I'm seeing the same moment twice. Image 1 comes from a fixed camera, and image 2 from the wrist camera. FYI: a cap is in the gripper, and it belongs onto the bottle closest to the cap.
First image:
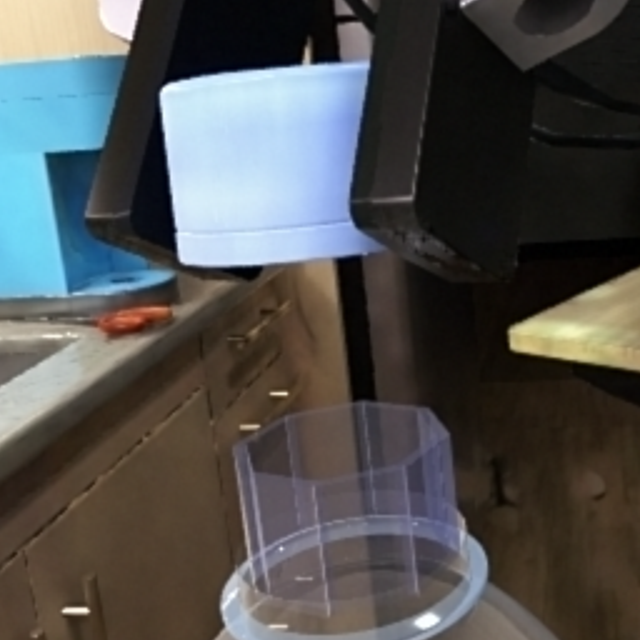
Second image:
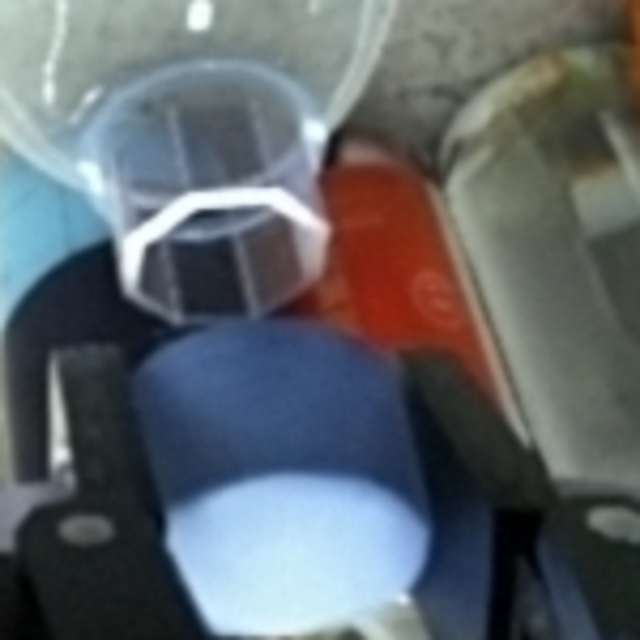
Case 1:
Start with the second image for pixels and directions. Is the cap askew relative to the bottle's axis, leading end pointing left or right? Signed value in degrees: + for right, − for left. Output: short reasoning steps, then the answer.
Leading end at (256, 412)
10 mm back along its center line: (269, 489)
If it were straight, that would be at (274, 493)
The difference has a component of 4.0 px left
At about 10.0 px/mm, that's 4.0 / 10.0 = 0.4 mm
Its tail end leans asin(0.4 / 10) = 2° that way, so its leading end points right
Answer: 2

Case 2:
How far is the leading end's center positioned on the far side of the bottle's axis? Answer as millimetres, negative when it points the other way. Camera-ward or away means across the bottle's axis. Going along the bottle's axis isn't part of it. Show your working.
The second image: leading end at (256, 412), bottle at (225, 261)
The first image: leading end at (322, 244), bottle at (340, 439)
Let g be the gap along the axis, d the offset away from the second image's camera, and s the offset to the right in the second image
s ≈ -0.3 mm
In the second image it looks 16.2 mm out along the axis: 0.77 g + 0.63 d = 16.2
In the first image it looks 21.3 mm out along the axis: 0.93 g - 0.33 d - 0.15 s = 21.3
Solving: g = 22.3 mm, d = -1.5 mm
Answer: -1.5

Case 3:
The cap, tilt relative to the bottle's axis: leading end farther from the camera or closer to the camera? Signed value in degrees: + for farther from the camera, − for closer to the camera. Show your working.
Leading end at (256, 412)
10 mm back along its center line: (269, 489)
If it were straight, that would be at (274, 493)
The difference has a component of 4.0 px closer to the camera
At about 5.19 px/mm, that's 4.0 / 5.19 = 0.8 mm
Its tail end leans asin(0.8 / 10) = 5° that way, so its leading end points farther from the camera
Answer: 5

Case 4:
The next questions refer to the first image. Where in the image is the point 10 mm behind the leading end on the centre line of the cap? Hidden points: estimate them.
(311, 153)

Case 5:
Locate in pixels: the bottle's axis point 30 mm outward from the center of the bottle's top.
(310, 177)

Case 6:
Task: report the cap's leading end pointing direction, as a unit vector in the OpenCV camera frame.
[0.10, 0.99, 0.13]

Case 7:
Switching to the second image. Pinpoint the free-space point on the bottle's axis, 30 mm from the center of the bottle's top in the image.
(274, 482)

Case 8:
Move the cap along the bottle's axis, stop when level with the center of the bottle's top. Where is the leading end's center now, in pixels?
(220, 253)

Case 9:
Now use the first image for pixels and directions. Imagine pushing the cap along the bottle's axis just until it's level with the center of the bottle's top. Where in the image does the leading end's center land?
(344, 433)
